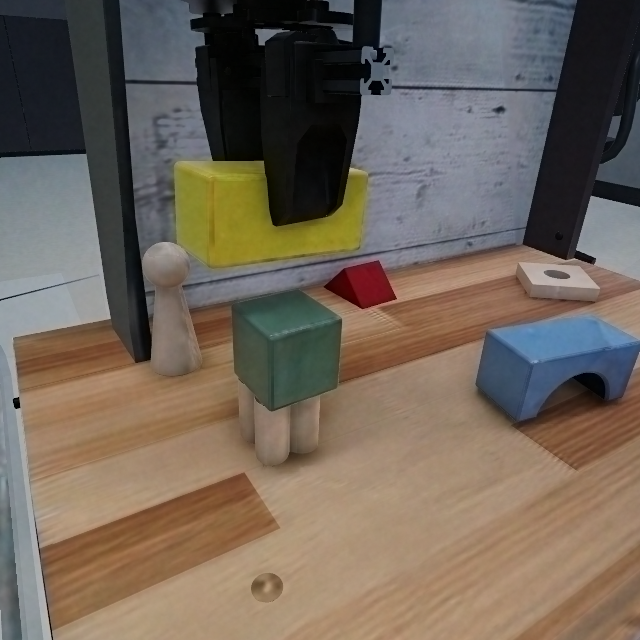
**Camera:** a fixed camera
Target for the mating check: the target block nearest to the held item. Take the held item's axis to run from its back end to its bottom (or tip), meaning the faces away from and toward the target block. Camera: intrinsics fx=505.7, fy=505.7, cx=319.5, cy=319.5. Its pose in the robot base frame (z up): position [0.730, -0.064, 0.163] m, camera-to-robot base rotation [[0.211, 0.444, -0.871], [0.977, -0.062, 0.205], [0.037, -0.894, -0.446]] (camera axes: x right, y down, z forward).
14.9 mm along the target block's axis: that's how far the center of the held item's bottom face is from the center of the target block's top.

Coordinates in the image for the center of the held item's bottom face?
[271, 248]
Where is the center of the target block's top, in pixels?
[285, 309]
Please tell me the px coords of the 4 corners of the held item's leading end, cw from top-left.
[175, 246], [318, 232], [361, 251], [209, 271]
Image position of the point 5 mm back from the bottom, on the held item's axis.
[272, 235]
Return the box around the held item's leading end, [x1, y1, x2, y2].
[175, 232, 361, 271]
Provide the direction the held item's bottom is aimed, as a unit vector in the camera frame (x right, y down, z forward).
[-0.08, 0.91, 0.41]
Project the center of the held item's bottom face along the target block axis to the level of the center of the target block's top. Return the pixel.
[272, 287]
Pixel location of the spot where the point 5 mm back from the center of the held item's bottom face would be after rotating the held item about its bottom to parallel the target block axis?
[271, 235]
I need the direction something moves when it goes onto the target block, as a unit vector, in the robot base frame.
[0.00, 0.00, -1.00]
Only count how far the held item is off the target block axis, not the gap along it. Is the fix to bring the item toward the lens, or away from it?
Toward the lens, 19.3 mm.
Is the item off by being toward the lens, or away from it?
Away from the lens, 19.3 mm.
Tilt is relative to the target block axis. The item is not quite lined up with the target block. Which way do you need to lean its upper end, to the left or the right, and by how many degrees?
To the left, 2.5°
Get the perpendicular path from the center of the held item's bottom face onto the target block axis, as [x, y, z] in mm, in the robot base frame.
[19.8, 2.1, 0.0]
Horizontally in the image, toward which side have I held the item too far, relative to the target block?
The left.
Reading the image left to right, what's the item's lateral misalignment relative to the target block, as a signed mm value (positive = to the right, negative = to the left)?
-4.8 mm
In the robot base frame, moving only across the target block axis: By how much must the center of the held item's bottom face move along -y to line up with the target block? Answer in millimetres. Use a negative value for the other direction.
-2.1
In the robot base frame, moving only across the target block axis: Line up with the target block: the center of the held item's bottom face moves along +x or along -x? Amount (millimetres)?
19.8 mm +x
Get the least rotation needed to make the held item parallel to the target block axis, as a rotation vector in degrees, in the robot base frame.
[3, 2, 0]
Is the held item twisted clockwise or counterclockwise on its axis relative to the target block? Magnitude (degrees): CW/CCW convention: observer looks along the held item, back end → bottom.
1.4° counterclockwise
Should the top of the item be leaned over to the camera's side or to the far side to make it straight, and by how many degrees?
To the camera's side, 2.2 degrees.
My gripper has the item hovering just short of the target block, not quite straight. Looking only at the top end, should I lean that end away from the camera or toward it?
Toward the camera.
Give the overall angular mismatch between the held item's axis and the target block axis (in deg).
3.3
